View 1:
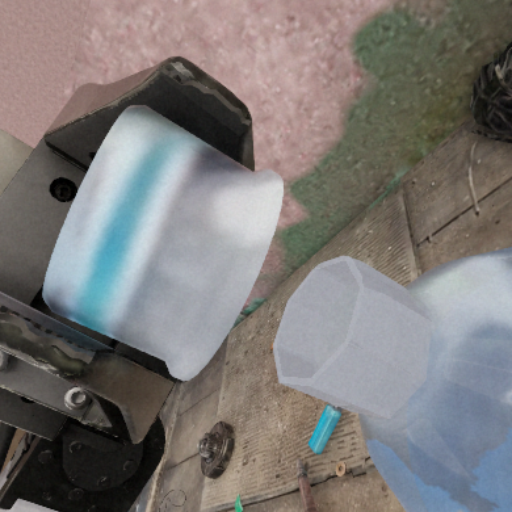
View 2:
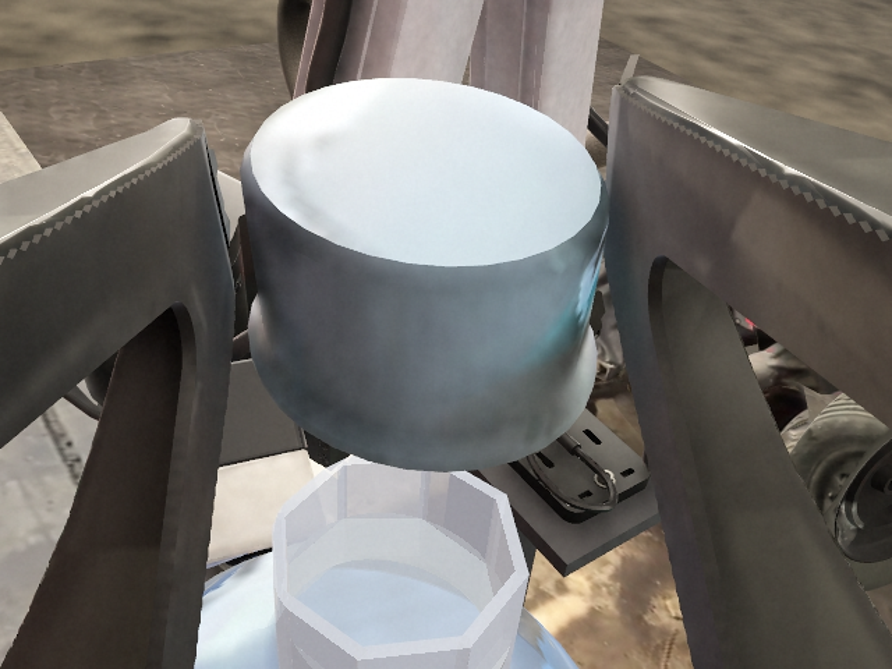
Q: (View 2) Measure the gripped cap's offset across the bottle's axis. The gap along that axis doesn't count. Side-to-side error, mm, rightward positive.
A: 1 mm

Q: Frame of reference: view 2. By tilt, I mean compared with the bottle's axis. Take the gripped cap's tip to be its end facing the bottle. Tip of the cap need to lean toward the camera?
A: Yes

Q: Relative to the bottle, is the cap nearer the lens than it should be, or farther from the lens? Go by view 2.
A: Farther
